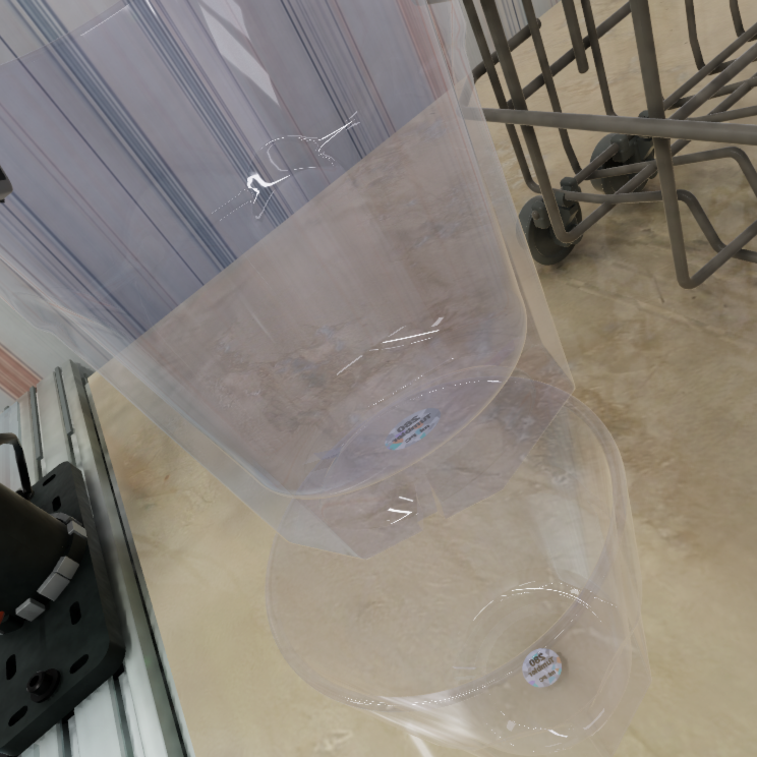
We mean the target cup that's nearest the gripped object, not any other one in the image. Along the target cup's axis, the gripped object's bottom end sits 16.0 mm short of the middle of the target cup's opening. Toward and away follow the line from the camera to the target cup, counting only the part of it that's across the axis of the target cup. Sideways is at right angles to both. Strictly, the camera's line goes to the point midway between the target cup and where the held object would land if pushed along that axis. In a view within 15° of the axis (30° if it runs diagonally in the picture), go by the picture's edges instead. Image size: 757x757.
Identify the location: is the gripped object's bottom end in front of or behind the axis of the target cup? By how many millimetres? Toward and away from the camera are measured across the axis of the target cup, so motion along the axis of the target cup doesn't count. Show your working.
Bottom at (420, 440), target cup at (425, 514)
Gap along the axis ≈ 16.0 mm
Pushed straight in, it lands at (452, 488)
Its miss has a component of 5.7 px away from the viewer
Scale that way ≈ 3.32 px/mm
Offset = 5.7 / 3.32 = 1.7 mm
So: behind, 1.7 mm
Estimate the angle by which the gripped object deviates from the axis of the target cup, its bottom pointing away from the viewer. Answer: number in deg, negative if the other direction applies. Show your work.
If it were straight, the gripped object would be seen about 50° from end-on
It's seen about 65° from end-on
Its tail end leans 65 - 50 = 15° away from the viewer, so its bottom points toward the viewer
So: -15
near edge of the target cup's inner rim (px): (519, 654)
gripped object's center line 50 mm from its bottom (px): (261, 200)
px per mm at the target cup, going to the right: 4.7
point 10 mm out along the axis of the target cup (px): (404, 486)
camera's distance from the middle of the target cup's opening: 12.9 cm
